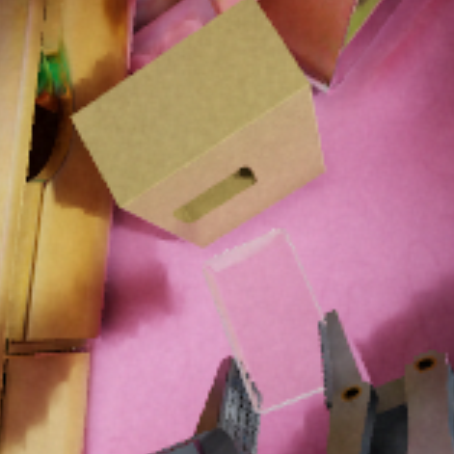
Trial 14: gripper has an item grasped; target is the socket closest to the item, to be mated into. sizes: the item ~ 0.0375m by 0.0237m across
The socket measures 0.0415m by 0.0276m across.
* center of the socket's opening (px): (216, 196)
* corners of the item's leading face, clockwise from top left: (197, 260), (283, 222), (290, 239), (212, 273)
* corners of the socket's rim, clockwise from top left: (169, 214), (247, 163), (259, 180), (188, 225)
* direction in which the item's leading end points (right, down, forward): [-0.36, -0.89, 0.27]
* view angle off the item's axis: 71°
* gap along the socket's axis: 33.9 mm
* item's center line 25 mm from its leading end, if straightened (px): (276, 301)
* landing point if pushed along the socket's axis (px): (205, 181)
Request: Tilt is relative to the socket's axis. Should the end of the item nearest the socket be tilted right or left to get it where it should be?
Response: left
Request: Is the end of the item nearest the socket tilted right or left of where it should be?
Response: right
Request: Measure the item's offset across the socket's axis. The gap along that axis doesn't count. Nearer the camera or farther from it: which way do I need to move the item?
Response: Farther from it.
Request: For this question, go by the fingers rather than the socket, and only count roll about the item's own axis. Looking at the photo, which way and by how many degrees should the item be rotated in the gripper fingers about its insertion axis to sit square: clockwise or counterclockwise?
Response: counterclockwise, 8°
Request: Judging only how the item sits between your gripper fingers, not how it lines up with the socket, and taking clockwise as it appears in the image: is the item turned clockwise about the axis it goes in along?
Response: Yes
